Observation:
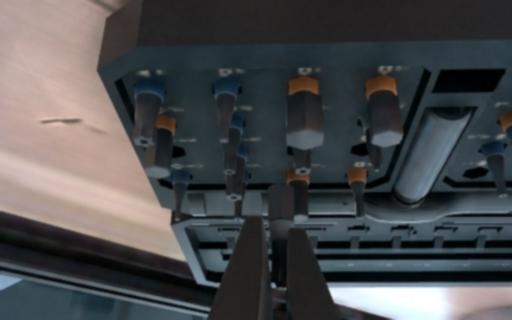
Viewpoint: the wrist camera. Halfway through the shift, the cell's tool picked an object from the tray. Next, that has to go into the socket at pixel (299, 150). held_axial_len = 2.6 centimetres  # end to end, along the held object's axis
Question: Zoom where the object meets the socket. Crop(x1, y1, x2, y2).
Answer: crop(140, 50, 410, 320)
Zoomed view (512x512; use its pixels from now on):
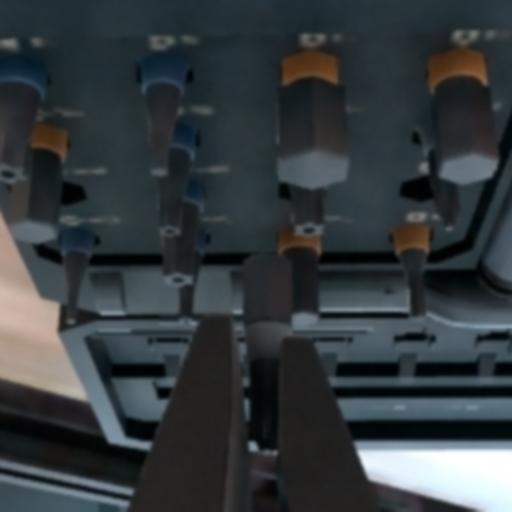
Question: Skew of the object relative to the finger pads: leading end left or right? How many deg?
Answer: Right, 1°
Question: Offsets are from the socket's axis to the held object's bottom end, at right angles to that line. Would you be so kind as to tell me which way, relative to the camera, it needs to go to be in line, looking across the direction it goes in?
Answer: Away from the camera
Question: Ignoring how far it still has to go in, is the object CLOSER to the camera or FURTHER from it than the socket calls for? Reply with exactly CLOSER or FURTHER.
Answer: CLOSER
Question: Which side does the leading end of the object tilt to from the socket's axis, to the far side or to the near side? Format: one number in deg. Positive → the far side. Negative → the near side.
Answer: 0
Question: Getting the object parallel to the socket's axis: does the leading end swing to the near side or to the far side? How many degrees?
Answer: 0°
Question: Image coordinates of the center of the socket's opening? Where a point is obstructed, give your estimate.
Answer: (301, 190)
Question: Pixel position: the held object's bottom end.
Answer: (267, 261)
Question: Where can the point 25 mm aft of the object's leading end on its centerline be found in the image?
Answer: (267, 447)
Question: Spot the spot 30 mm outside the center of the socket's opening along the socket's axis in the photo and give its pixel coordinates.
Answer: (308, 385)
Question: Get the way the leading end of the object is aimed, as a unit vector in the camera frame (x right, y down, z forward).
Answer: [0.02, -0.88, 0.48]
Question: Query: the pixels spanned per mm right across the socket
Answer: 6.8
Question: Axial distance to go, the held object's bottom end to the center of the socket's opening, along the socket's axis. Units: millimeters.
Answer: 16.0 mm
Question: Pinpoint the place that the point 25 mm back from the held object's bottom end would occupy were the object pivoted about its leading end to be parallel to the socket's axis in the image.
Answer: (270, 447)
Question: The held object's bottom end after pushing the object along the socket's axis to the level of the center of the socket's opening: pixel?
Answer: (266, 159)
